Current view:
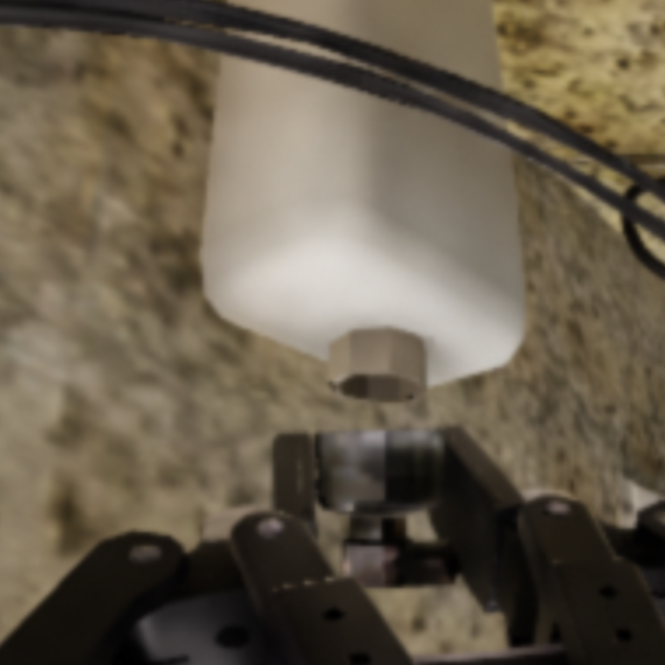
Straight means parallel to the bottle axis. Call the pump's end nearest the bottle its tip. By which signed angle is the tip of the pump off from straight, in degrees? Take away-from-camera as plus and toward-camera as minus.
-18°
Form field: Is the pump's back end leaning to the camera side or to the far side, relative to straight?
The back end leans 18° to the far side.
